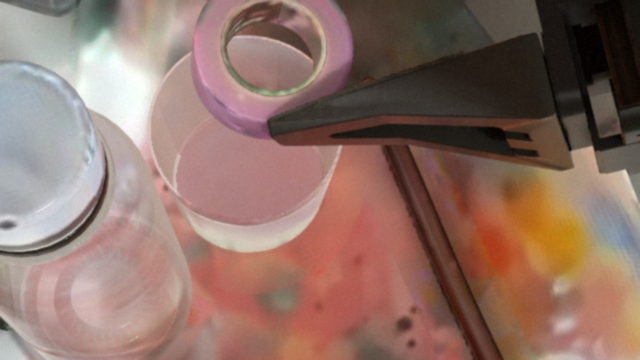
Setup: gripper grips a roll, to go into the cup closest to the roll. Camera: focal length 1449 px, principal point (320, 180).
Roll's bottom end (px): (268, 65)
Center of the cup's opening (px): (245, 126)
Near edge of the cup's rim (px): (249, 219)
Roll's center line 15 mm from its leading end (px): (273, 47)
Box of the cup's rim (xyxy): [151, 38, 340, 218]
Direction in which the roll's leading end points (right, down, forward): [-0.13, 0.24, 0.96]
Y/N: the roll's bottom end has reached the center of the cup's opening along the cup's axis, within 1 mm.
No
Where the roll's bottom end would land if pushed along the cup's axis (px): (268, 78)
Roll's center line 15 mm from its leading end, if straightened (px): (267, 45)
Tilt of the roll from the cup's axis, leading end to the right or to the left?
Left
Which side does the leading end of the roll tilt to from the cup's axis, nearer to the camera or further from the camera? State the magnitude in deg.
Further, 2.2 degrees
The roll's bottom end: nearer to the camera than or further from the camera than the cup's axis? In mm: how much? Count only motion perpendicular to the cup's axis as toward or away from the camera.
Further, 13.9 mm
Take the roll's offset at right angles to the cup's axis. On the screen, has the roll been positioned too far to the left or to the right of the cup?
It has been positioned too far to the right.
